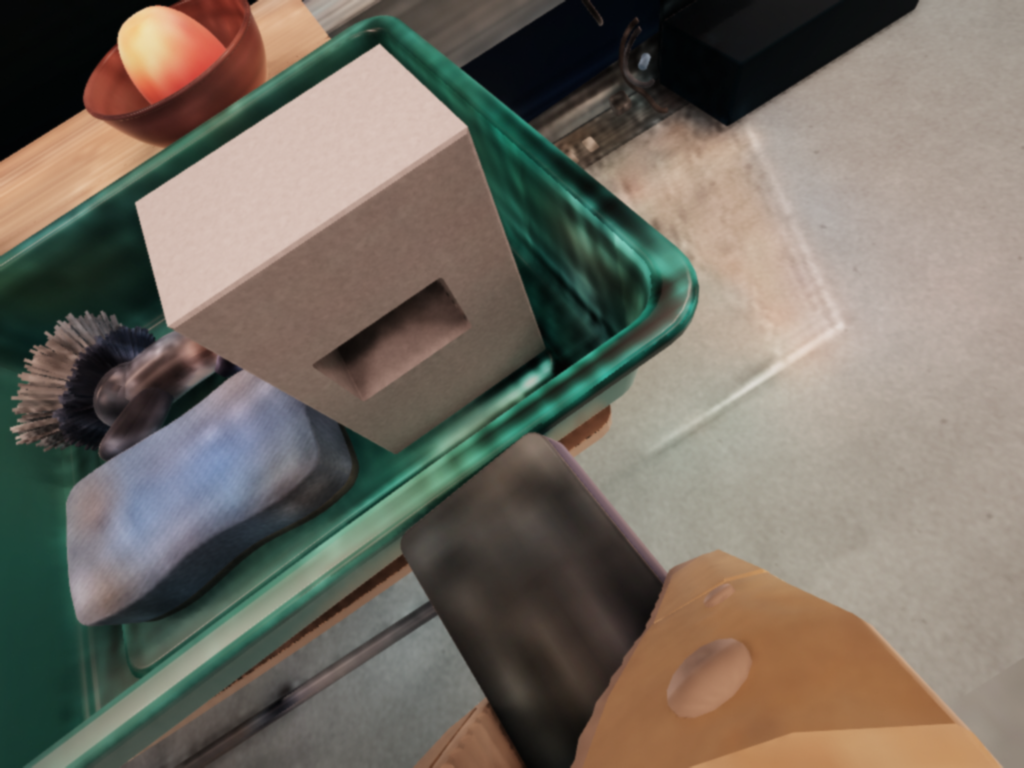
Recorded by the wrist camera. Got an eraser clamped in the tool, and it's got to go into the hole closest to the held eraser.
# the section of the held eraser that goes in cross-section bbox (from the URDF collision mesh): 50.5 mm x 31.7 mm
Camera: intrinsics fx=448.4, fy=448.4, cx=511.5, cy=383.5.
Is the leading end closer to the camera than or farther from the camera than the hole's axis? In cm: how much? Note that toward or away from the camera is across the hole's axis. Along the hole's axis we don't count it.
farther, 0.3 cm

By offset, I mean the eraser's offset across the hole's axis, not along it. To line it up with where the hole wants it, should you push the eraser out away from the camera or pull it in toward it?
Pull in

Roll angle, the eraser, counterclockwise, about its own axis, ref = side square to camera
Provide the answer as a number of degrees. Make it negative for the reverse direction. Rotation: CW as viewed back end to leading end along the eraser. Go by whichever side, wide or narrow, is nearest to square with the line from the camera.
16.5

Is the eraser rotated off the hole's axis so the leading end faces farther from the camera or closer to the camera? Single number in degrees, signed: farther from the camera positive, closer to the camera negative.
-7.3

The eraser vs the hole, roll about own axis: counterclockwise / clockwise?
counterclockwise

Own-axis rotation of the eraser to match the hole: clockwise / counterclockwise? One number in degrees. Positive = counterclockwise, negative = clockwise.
-9.2
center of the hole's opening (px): (399,344)
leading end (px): (482,483)
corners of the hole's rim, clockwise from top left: (310,365), (441,276), (472,326), (363,401)
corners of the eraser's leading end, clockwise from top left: (395,538), (531,427), (554,438), (445,527)
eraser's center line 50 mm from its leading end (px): (588,639)
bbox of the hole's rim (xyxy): [310, 276, 472, 401]
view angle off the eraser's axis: 78.3 deg
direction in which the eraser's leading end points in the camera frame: [-0.58, -0.74, 0.34]

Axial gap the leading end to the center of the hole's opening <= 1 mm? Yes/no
no
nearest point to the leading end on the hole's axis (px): (482,480)
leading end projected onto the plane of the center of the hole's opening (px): (400,348)
